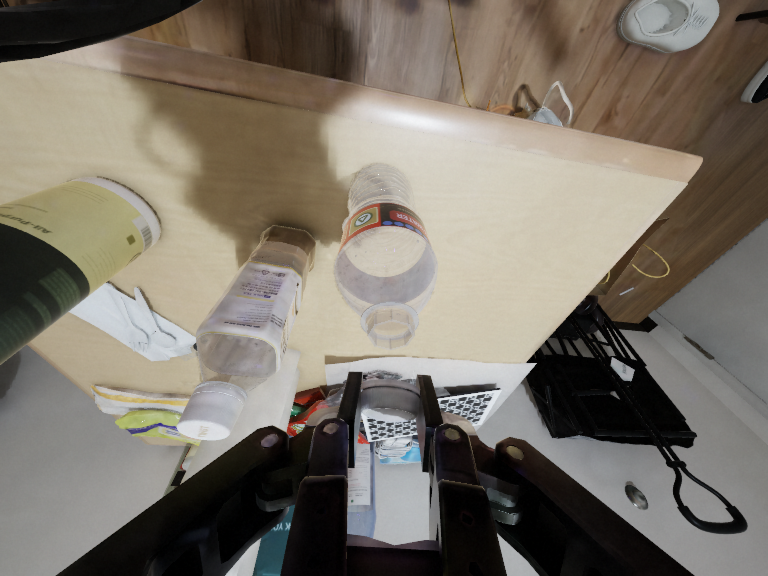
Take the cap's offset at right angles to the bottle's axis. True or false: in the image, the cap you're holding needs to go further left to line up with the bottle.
False
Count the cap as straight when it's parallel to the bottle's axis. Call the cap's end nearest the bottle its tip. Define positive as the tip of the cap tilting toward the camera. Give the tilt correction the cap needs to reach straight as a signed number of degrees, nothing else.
-8
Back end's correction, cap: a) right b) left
a
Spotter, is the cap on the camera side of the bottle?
No
